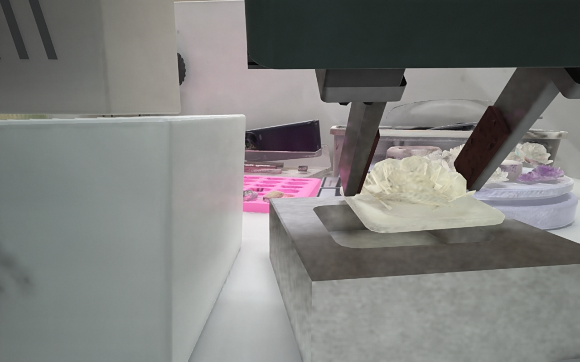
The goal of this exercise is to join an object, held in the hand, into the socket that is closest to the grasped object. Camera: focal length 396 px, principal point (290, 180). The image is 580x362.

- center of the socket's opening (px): (389, 220)
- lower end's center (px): (410, 205)
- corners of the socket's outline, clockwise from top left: (304, 205), (421, 201), (505, 240), (341, 249)
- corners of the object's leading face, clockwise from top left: (331, 190), (436, 184), (513, 225), (371, 235)
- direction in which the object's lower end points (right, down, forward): [0.01, 0.96, 0.26]
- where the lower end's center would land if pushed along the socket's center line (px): (409, 212)
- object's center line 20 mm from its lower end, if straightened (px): (412, 164)
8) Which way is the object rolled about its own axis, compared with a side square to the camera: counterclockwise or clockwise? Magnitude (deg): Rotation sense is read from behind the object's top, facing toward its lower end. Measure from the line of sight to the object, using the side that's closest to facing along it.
counterclockwise, 26 degrees
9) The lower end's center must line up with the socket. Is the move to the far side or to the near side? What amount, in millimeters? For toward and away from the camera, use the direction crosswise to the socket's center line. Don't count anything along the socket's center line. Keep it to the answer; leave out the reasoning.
near side, 17.2 mm
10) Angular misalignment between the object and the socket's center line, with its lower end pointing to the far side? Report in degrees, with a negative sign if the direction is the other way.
5
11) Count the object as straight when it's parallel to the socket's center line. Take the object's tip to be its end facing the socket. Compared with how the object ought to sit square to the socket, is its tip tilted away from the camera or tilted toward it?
Away from the camera
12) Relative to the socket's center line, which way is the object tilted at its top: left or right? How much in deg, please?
0 degrees
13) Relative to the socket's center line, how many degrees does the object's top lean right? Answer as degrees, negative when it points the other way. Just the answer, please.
0
